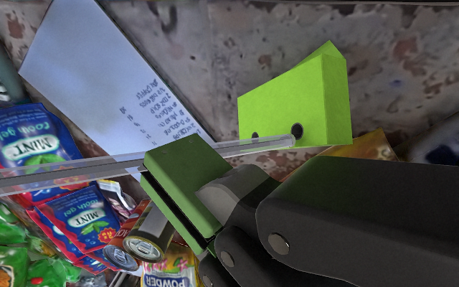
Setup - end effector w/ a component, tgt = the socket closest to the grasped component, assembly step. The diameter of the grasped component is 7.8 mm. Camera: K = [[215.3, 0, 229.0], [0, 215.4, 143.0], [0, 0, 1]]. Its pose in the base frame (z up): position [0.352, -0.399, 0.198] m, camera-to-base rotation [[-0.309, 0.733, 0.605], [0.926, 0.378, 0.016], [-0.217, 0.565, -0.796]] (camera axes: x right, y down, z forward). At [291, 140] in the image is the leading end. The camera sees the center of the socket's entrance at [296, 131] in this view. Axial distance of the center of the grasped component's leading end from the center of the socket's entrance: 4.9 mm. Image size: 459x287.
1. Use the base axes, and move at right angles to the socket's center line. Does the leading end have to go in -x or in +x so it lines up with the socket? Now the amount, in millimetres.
-x, 3.6 mm

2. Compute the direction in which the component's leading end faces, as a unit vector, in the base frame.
[-0.01, 0.74, -0.68]

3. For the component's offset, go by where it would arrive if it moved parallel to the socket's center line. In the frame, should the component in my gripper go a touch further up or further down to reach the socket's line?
up

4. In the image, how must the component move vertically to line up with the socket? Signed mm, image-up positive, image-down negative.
+5.2 mm

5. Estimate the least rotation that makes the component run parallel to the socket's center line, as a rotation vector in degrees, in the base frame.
[8, 0, 0]

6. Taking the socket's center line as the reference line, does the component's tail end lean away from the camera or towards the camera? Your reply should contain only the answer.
Towards

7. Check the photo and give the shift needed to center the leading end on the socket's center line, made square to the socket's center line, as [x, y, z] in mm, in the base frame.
[-3.6, -2.1, -3.0]

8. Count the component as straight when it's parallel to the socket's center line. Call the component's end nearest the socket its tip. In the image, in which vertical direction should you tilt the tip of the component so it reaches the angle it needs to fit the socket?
Down

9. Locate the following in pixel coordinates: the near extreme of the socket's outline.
[302, 131]

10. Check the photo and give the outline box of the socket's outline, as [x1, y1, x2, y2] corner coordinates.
[291, 123, 302, 138]

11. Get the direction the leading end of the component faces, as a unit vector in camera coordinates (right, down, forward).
[0.83, -0.11, 0.55]

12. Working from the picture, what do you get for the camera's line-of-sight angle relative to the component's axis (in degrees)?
41°

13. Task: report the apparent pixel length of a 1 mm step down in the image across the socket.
1.7

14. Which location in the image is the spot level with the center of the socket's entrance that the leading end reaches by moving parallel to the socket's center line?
[297, 140]

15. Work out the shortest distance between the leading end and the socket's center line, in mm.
5.2 mm
